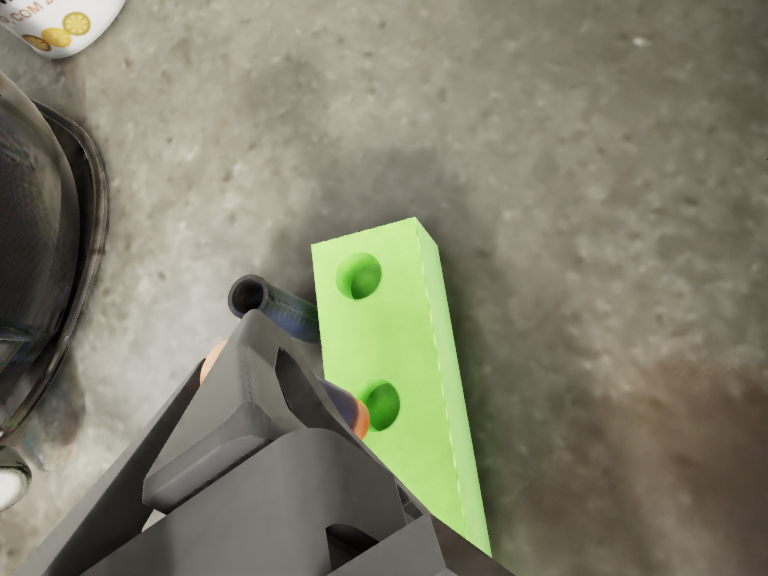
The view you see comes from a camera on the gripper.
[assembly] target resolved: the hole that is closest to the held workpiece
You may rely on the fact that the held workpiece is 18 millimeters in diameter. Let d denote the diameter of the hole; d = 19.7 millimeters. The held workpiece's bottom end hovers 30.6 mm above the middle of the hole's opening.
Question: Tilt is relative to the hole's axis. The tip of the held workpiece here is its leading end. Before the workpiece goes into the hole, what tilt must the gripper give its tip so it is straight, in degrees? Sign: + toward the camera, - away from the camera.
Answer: -12°
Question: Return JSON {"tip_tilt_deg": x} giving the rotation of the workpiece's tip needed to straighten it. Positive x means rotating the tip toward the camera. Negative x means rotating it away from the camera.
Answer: {"tip_tilt_deg": -12}
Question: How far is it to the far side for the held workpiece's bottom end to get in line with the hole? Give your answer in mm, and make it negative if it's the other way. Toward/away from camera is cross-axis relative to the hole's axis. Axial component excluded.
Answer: 3.8
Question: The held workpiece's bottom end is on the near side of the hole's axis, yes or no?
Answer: Yes
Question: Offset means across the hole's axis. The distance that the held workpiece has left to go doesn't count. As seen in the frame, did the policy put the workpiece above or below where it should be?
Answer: Below
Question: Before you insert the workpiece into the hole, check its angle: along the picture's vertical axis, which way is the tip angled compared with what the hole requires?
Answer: Down
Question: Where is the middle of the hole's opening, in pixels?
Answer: (374, 404)
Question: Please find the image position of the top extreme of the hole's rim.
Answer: (379, 378)
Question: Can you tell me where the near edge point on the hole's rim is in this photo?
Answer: (399, 409)
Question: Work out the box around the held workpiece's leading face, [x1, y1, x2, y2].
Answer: [327, 398, 370, 449]
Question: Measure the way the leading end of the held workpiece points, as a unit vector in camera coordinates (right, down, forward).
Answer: [0.49, 0.41, 0.77]
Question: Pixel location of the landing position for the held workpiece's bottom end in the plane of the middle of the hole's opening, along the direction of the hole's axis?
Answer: (380, 428)
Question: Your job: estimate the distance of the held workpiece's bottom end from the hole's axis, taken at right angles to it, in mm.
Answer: 8.8 mm
